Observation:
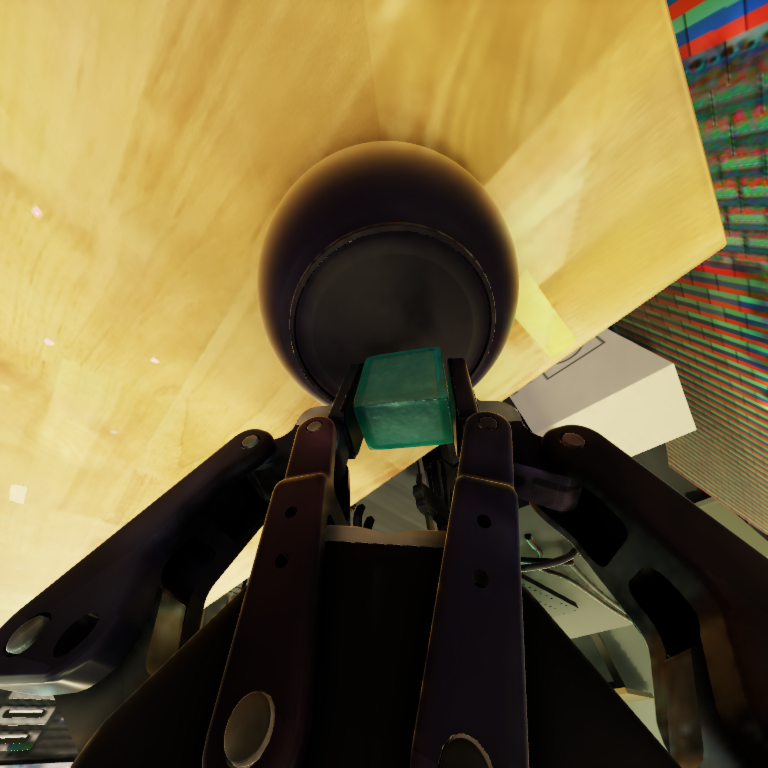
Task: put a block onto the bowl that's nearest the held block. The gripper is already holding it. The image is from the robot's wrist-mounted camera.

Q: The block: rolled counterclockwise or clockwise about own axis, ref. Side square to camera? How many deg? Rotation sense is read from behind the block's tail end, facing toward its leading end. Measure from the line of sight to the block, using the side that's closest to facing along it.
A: 14° counterclockwise

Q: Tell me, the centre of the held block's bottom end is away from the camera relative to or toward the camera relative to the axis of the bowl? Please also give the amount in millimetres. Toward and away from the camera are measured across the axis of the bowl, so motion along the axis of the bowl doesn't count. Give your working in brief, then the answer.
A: Leading end at [407, 373], bowl at [393, 340]
Gap along the axis ≈ 22.1 mm
Pushed straight on, it lands at [402, 351]
Its miss has a component of 11.9 px away from the camera
Scale that way ≈ 1.7 px/mm
Offset = 11.9 / 1.7 = 7.0 mm
Final answer: 7.0 mm away

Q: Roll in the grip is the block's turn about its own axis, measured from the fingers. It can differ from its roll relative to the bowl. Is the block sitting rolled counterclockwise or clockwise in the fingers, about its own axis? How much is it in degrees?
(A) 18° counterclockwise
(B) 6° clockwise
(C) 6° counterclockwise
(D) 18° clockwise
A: C

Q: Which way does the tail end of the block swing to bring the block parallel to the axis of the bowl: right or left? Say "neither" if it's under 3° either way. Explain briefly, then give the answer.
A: Leading end at [407, 373]
30 mm back along its center line: [404, 418]
If it were straight, that would be at [416, 417]
The difference has a component of 12.1 px left
At about 2.7 px/mm, that's 12.1 / 2.7 = 4.5 mm
Its tail end leans asin(4.5 / 30) = 9° that way, so its leading end points right
Final answer: right

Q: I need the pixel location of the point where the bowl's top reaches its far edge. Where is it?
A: [408, 411]

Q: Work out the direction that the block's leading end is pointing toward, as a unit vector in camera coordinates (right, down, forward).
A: [0.10, -0.58, 0.80]

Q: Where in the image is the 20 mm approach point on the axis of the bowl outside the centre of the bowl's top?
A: [396, 360]

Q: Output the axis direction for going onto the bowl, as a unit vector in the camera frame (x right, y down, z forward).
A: [-0.05, -0.57, 0.82]

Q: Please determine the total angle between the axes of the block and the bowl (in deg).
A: 9
